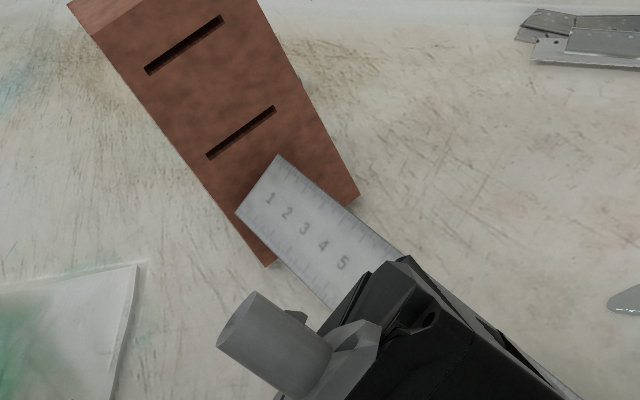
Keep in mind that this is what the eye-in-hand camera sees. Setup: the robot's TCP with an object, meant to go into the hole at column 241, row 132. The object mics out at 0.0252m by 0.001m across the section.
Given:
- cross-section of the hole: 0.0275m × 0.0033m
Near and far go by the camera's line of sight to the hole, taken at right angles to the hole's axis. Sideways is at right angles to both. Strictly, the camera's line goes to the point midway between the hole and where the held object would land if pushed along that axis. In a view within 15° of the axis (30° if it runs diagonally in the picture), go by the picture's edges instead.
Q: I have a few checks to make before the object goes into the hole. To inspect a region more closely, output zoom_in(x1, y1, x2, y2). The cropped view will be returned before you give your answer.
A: zoom_in(120, 60, 360, 300)
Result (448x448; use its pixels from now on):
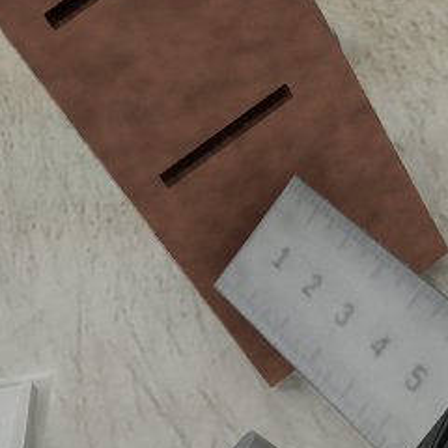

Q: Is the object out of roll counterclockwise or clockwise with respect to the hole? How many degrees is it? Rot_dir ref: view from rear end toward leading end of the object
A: Counterclockwise, 19.0 deg

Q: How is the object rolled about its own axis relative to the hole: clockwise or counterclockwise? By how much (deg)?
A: Counterclockwise, 19.0 deg

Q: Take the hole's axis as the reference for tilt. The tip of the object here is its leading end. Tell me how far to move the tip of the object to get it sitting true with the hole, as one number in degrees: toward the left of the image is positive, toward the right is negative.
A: -3.4°

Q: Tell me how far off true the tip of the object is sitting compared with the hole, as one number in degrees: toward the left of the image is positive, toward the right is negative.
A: 3.4°

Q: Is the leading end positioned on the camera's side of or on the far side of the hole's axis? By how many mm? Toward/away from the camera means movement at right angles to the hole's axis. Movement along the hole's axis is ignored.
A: Far side, 17 mm

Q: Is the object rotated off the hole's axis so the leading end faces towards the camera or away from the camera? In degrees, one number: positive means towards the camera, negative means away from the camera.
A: 6.7
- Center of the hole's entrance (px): (227, 135)
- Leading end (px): (255, 231)
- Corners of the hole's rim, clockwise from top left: (158, 175), (285, 83), (293, 96), (168, 188)
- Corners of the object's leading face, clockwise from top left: (294, 174), (297, 177), (216, 287), (212, 285)
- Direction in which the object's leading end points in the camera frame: [-0.57, -0.47, 0.67]
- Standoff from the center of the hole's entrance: 3 mm
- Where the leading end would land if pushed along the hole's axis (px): (248, 223)
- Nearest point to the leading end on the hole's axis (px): (234, 142)
